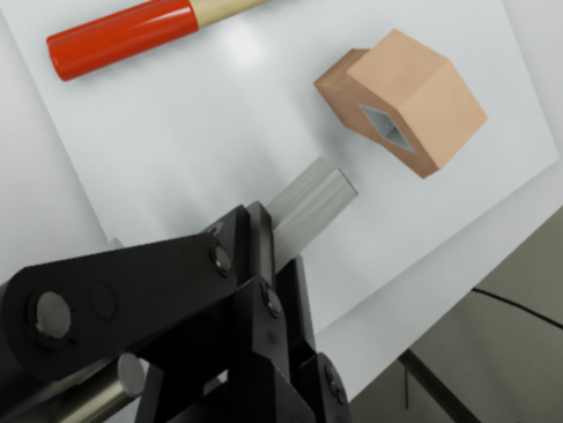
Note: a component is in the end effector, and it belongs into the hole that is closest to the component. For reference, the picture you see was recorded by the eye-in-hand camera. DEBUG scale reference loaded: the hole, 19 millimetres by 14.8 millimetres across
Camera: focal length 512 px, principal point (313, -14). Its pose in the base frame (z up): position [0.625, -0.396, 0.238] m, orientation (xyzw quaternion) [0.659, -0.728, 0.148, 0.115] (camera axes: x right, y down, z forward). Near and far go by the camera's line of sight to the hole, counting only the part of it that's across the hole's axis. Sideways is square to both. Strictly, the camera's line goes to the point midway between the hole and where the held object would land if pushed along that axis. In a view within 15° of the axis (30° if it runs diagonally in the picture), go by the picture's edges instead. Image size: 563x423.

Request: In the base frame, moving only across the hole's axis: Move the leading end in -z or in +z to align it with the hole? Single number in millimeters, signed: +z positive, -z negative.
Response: -4
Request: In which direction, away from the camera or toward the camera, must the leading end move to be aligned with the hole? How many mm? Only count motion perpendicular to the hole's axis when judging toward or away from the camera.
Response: 5 mm away
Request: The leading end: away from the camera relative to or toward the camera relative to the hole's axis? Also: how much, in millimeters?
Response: 5 mm toward
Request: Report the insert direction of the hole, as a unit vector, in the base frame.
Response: [0.52, -0.86, 0.00]
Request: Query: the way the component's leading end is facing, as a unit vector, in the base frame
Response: [0.51, -0.86, 0.01]
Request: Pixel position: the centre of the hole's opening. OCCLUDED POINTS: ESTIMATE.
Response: (385, 127)
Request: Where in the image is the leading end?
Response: (339, 173)
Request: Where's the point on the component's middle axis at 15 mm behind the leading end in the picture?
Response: (303, 208)
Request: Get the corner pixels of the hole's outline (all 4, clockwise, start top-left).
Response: (360, 106), (387, 115), (412, 150), (383, 137)
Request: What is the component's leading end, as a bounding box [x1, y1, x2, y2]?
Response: [320, 155, 359, 194]
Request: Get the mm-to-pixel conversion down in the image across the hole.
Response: 3.1
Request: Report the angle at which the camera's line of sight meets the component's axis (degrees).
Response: 82
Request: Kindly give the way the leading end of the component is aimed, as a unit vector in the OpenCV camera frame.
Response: [0.75, -0.58, 0.32]
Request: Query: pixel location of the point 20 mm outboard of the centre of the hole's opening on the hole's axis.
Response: (342, 168)
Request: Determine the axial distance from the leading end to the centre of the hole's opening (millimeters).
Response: 23
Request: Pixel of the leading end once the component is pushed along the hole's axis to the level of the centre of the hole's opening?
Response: (388, 125)
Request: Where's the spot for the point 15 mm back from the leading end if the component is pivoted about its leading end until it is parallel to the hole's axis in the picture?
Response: (303, 208)
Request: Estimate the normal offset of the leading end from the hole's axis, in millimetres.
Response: 5
